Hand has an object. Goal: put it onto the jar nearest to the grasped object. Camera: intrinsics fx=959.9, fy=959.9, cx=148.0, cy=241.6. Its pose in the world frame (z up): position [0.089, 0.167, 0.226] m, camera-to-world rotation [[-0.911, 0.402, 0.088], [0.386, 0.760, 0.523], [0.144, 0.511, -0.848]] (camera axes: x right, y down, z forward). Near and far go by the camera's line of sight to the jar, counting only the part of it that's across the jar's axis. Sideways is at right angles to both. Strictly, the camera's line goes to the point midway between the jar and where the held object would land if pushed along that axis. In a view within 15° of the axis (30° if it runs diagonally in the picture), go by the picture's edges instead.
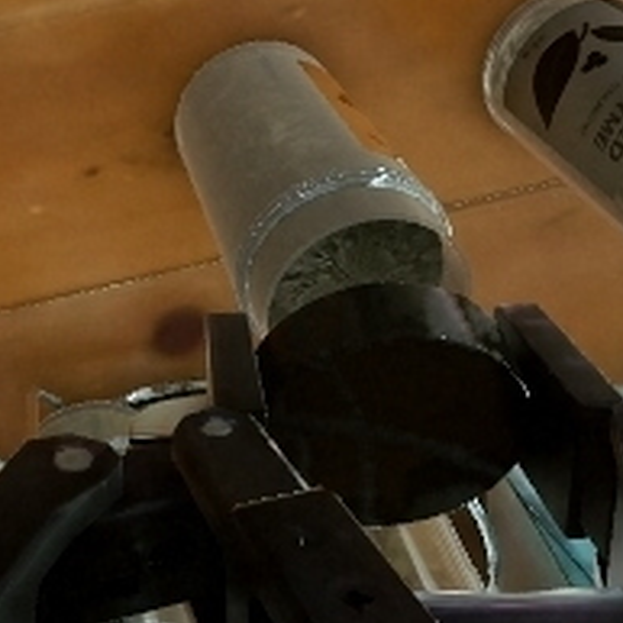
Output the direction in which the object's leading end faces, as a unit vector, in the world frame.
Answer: [-0.18, -0.02, -0.98]

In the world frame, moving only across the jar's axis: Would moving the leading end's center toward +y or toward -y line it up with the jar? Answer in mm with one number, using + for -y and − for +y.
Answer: -0.3

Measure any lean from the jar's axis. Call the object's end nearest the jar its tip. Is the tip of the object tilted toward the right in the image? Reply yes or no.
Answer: yes

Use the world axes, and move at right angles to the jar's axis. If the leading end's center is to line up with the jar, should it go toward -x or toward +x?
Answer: -x

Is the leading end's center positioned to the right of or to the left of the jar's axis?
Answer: Left

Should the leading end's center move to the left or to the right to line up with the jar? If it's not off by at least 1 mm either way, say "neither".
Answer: Right

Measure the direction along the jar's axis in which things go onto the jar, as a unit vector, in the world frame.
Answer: [0.00, 0.00, -1.00]
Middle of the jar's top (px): (367, 308)
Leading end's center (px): (375, 383)
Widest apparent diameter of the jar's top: 221 px
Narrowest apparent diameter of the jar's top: 167 px
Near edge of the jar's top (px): (324, 230)
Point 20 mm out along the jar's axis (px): (408, 377)
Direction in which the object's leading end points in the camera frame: [0.01, -0.59, 0.81]
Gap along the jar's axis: 18.8 mm
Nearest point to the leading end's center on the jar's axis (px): (405, 372)
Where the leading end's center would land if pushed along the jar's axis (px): (340, 318)
